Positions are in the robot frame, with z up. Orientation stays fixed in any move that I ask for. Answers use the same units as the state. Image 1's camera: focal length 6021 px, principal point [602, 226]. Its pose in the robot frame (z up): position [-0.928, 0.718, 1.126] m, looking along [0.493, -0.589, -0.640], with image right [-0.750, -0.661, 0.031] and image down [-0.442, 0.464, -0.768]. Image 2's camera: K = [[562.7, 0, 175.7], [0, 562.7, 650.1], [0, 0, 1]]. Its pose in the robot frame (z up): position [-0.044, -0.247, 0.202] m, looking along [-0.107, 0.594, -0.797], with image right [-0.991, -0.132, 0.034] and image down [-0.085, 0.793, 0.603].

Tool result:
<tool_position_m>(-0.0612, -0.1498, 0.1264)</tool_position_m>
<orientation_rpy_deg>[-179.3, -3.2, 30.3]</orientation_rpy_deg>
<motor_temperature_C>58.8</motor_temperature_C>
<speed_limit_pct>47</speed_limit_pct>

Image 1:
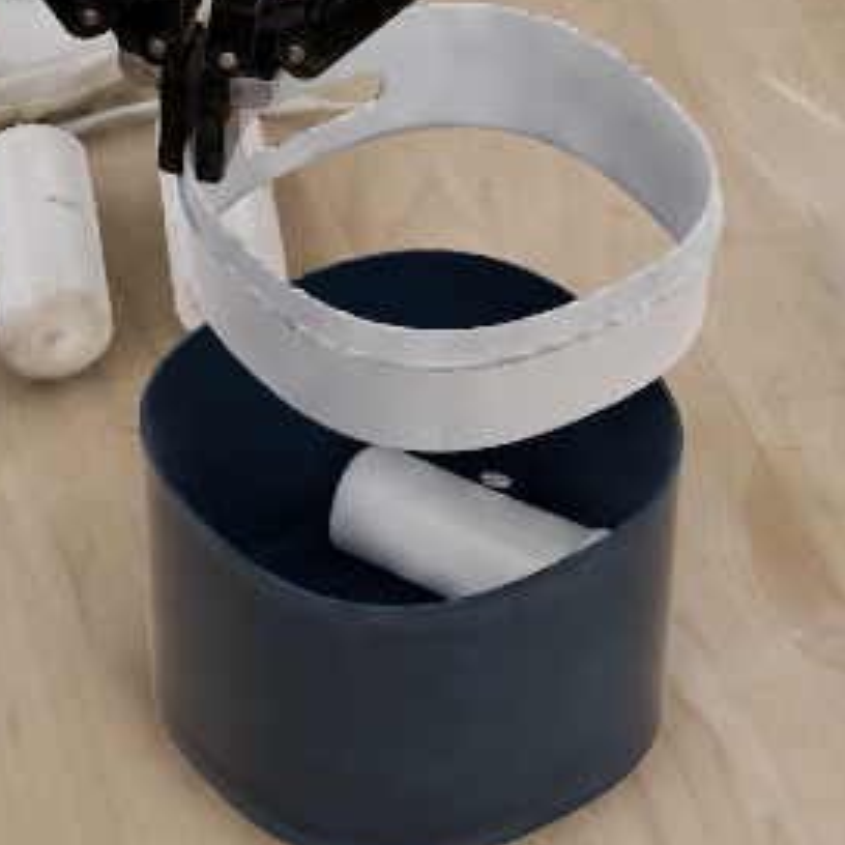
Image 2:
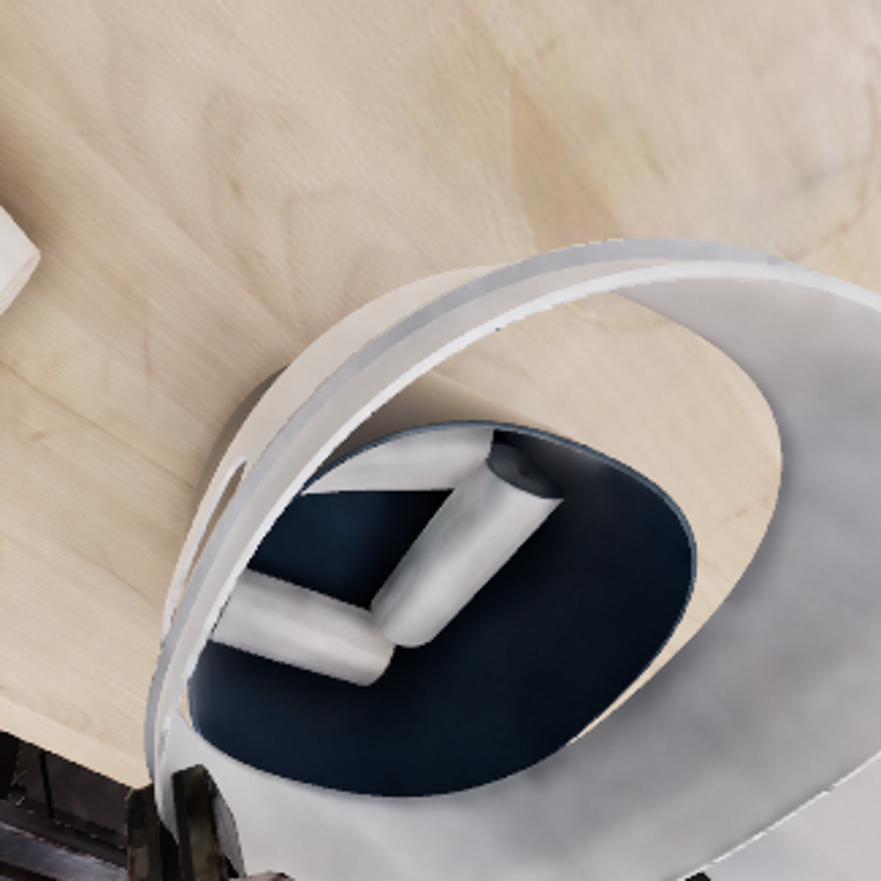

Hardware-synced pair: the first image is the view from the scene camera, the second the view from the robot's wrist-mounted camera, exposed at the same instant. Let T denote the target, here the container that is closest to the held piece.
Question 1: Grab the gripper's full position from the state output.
(-0.0612, -0.1498, 0.1264)
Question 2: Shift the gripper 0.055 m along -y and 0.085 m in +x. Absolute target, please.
(0.0238, -0.2048, 0.1264)
